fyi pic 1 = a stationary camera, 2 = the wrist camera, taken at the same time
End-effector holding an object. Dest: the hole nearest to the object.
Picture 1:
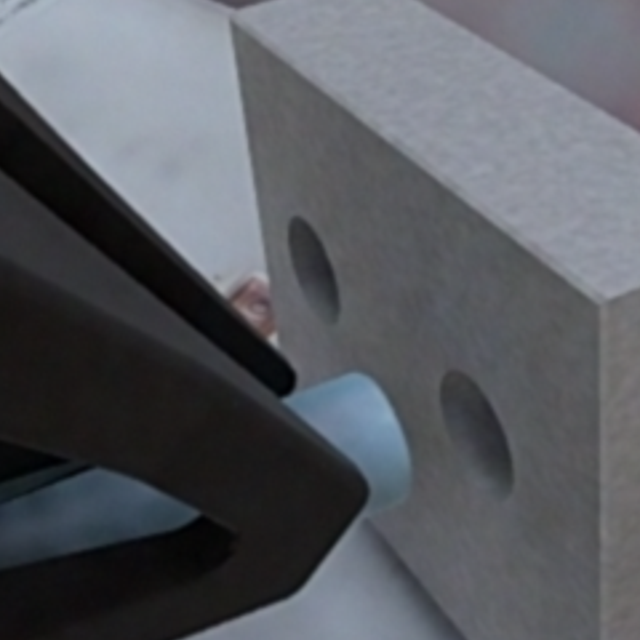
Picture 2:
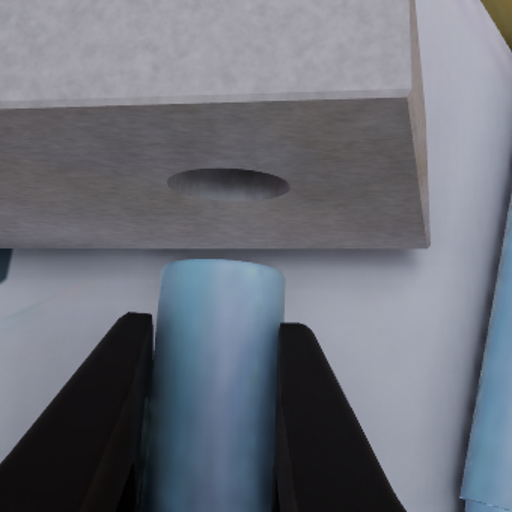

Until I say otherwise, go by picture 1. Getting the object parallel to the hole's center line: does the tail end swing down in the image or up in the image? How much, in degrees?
1° down
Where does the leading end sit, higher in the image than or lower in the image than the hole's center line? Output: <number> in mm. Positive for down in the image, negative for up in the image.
-3.7
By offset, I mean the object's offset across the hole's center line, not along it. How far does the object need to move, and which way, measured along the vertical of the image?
3.7 mm toward the bottom
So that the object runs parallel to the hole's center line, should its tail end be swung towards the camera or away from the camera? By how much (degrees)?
1° towards
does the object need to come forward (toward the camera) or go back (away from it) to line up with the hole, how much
back, 4.8 mm
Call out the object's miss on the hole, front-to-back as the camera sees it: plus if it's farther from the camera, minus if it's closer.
-4.8 mm
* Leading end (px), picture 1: (381, 435)
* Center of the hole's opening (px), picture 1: (475, 435)
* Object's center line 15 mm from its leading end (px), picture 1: (243, 489)
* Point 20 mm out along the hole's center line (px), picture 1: (305, 506)
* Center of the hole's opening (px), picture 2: (228, 185)
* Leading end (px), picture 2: (223, 271)
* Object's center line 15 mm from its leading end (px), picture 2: (214, 415)
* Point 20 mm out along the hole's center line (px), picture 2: (221, 358)
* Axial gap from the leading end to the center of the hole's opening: 11.3 mm
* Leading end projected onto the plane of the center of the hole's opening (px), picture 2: (227, 171)
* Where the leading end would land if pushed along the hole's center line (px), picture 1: (478, 396)
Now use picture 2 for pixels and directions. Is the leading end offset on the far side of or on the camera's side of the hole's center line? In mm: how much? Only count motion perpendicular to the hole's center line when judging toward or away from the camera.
6.0 mm to the camera's side
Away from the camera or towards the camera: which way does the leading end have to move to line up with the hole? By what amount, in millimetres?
6.0 mm away
